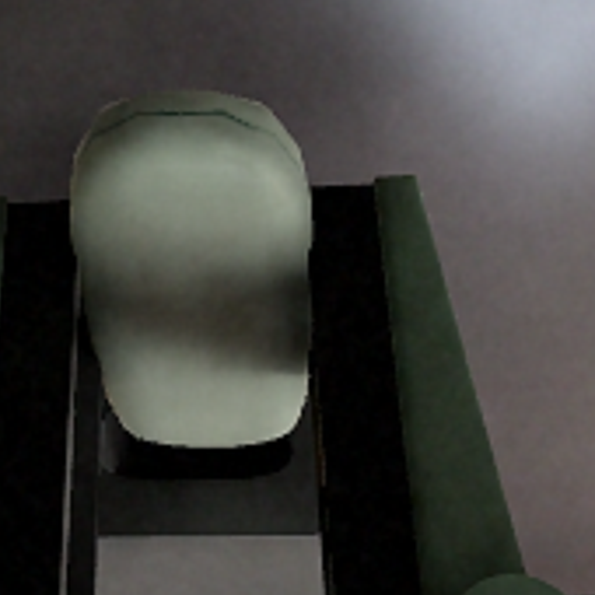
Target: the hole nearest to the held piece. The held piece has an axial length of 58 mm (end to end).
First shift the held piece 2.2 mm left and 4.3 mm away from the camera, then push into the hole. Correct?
Not yet. Tilt the held piece's rear end 4.2 degrees away from the camera, pivoting on its leading end. Then make that move, and guide it straight in.
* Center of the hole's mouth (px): [196, 438]
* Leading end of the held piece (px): [212, 434]
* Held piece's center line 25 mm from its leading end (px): [201, 320]
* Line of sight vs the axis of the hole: 35.1 degrees
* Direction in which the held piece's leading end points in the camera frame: [0.01, 0.51, 0.86]
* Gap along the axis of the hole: 6.6 mm
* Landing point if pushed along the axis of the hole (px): [216, 462]
